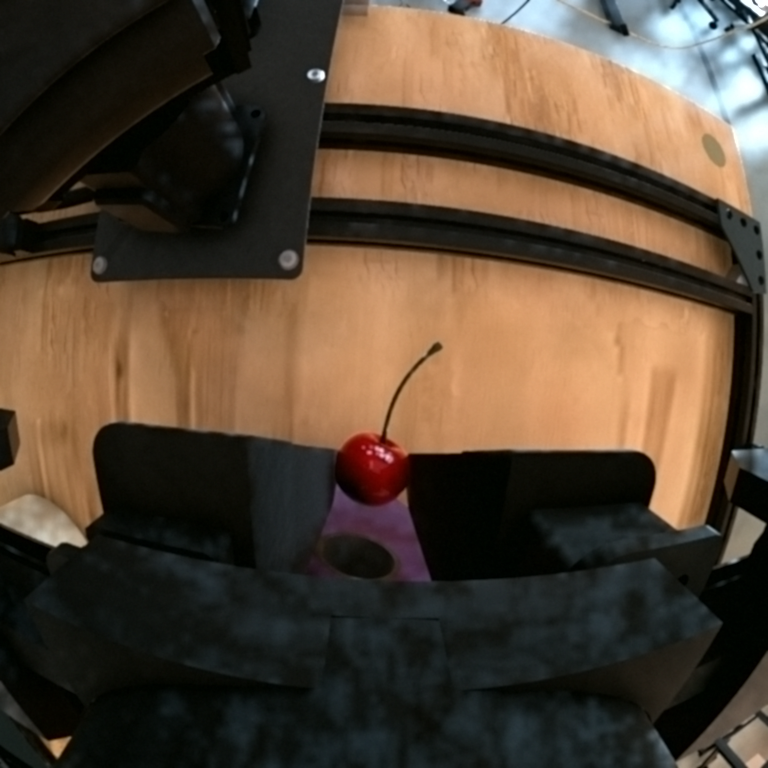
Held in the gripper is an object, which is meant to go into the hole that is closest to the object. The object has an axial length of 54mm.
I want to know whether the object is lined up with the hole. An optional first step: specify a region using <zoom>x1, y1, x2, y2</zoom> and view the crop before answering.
<zoom>60, 240, 510, 690</zoom>
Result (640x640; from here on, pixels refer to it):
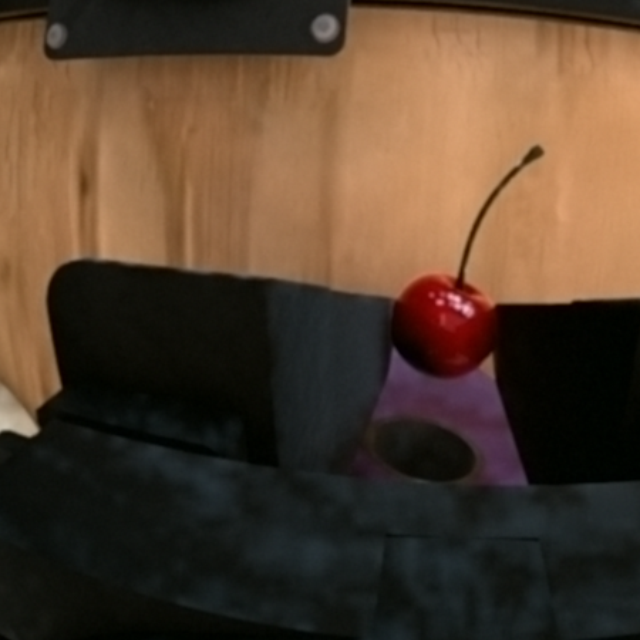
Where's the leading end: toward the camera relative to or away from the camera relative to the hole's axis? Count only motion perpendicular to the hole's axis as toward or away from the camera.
Away
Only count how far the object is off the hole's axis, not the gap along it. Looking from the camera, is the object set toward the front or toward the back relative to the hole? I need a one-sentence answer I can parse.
It is set toward the back.
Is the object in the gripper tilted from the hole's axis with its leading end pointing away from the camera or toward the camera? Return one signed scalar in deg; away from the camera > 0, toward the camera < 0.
1
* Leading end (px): (424, 366)
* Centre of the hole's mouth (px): (423, 448)
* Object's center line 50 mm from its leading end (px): (520, 157)
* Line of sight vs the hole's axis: 60°
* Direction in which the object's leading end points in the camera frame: [-0.41, 0.91, 0.09]
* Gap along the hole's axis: 18.4 mm
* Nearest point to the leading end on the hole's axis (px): (441, 376)
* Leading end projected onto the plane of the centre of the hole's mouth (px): (408, 437)
